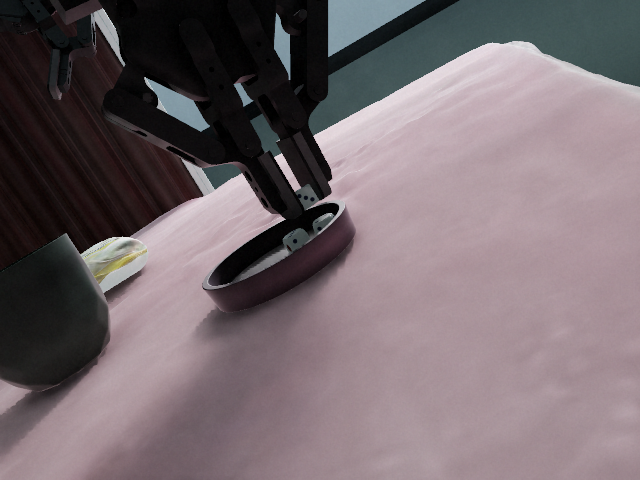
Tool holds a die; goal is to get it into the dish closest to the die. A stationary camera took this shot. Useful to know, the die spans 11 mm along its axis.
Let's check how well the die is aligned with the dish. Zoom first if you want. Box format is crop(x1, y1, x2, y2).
crop(130, 10, 520, 400)
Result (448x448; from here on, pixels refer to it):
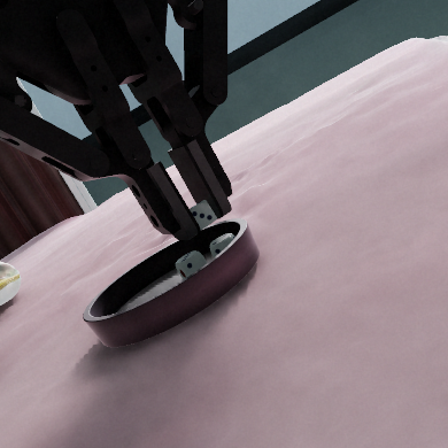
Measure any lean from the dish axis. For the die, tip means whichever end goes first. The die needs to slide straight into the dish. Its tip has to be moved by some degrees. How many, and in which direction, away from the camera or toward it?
7 degrees, away from the camera.
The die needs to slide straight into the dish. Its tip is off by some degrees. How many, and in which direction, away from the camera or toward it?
7 degrees, toward the camera.
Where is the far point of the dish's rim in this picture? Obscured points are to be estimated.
(159, 251)
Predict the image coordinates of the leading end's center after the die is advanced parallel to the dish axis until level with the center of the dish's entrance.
(211, 231)
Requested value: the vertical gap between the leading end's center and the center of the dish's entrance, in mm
3.6 mm
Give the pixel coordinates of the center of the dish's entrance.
(164, 266)
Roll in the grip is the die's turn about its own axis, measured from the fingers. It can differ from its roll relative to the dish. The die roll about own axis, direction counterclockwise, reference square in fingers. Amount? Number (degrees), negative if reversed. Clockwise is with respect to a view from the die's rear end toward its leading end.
-20
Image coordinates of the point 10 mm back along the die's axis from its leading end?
(196, 206)
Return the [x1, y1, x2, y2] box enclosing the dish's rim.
[89, 222, 240, 316]
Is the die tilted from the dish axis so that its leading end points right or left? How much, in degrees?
Right, 3°
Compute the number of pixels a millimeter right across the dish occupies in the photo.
2.3
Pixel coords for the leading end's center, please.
(207, 224)
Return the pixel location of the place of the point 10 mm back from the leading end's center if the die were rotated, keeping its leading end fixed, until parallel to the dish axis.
(197, 206)
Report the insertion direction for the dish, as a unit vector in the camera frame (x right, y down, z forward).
[0.48, 0.84, 0.25]
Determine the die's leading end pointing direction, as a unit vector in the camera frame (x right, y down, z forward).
[0.54, 0.83, 0.13]
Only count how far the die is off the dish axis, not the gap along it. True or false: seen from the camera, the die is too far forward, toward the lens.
False
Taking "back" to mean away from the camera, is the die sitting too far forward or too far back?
too far back
